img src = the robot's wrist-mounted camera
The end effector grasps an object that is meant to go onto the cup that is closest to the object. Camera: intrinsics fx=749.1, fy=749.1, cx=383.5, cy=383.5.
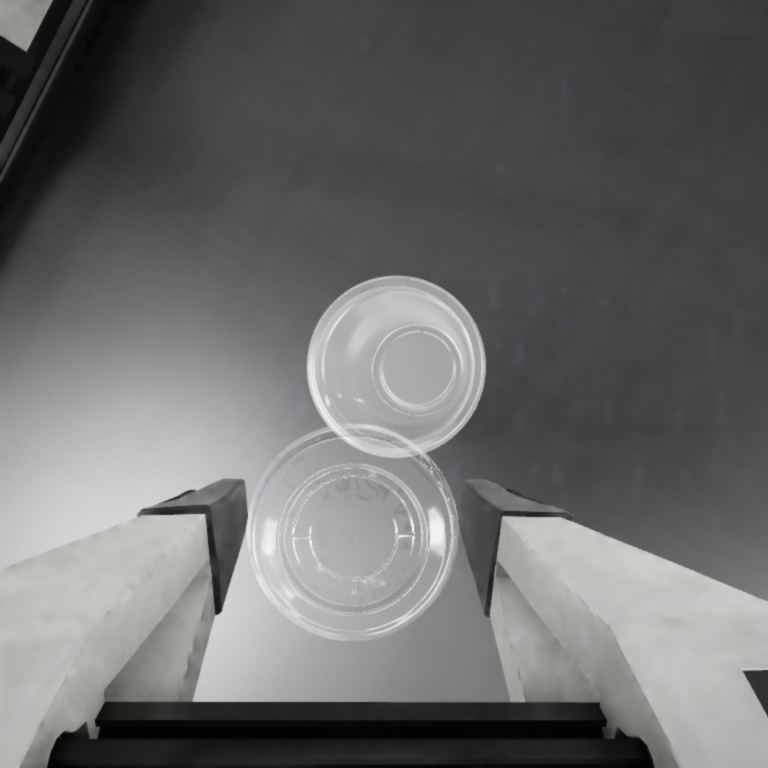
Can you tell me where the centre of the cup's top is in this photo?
(393, 366)
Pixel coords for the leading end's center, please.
(353, 531)
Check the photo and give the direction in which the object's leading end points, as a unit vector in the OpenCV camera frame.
[-0.04, 0.02, 1.00]
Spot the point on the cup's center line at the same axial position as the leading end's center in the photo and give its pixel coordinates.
(380, 365)
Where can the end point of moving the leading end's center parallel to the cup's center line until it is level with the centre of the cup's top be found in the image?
(368, 519)
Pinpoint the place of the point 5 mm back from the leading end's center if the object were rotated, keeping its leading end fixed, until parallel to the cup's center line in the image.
(347, 536)
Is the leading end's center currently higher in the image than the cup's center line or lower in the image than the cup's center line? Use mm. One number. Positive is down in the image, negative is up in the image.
37.1
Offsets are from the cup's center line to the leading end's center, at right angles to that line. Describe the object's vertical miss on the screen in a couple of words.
Too far down
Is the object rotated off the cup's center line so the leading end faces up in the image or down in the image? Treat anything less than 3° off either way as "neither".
neither
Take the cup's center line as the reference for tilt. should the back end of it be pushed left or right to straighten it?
left
